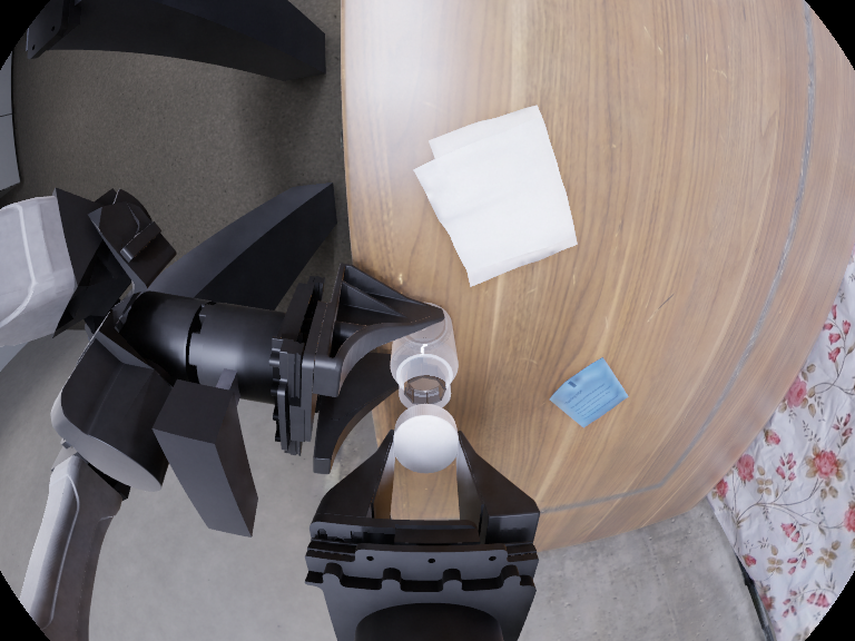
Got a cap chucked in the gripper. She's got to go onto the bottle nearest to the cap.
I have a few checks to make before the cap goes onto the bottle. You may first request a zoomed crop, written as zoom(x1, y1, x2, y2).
zoom(360, 360, 480, 480)
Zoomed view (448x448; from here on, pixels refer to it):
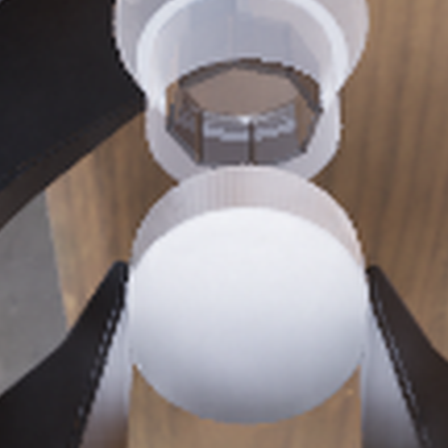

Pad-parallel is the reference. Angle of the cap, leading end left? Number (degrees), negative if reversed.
0

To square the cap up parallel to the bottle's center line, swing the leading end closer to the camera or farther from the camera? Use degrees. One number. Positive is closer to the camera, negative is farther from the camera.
26

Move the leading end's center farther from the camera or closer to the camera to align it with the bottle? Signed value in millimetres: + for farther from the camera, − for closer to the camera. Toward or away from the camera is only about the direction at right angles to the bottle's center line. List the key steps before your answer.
Leading end at (246, 271), bottle at (244, 121)
Gap along the axis ≈ 21.7 mm
Pushed straight on, it lands at (243, 174)
Its miss has a component of 53.3 px farther from the camera
Scale that way ≈ 4.15 px/mm
Offset = 53.3 / 4.15 = 12.8 mm
Answer: -12.8
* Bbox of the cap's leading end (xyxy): [130, 164, 361, 370]
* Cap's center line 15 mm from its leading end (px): (247, 313)
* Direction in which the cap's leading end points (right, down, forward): [-0.01, -0.11, 0.99]
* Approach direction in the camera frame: [-0.03, -0.53, 0.85]
